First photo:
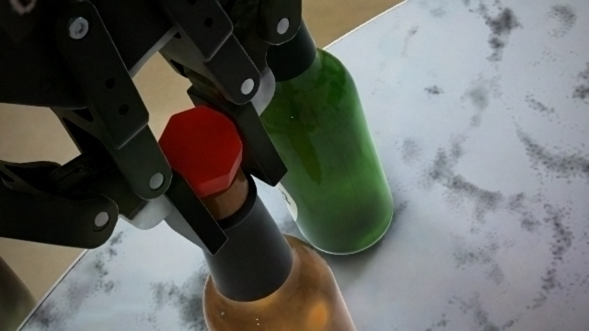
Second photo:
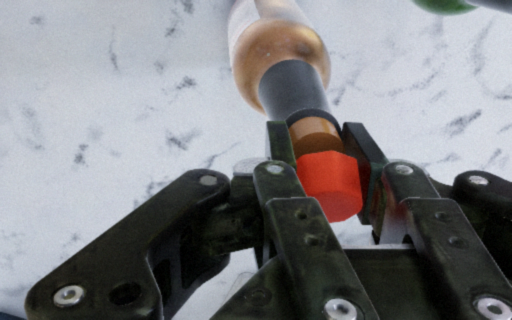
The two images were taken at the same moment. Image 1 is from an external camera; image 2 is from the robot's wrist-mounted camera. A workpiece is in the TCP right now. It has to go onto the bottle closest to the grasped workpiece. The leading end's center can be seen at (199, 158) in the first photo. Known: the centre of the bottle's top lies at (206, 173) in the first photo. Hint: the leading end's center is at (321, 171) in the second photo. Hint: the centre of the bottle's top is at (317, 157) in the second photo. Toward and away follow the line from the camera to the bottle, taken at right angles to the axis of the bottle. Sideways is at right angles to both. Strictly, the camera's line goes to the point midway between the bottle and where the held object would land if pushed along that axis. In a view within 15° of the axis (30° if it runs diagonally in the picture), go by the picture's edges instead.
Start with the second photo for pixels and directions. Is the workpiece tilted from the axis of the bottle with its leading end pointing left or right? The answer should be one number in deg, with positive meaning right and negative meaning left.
+11
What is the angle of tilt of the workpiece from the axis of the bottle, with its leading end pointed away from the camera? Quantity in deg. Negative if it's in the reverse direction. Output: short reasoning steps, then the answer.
If it were straight, the workpiece would be seen about 35° from end-on
It's seen about 59° from end-on
Its tail end leans 59 - 35 = 24° farther from the camera, so its leading end points closer to the camera
=> -24
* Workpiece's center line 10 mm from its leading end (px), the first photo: (199, 147)
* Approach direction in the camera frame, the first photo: [0.24, 0.56, 0.79]
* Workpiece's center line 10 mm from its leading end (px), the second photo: (325, 197)
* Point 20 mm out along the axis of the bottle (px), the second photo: (329, 190)
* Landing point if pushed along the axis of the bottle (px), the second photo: (317, 158)
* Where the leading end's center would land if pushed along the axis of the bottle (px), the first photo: (207, 173)
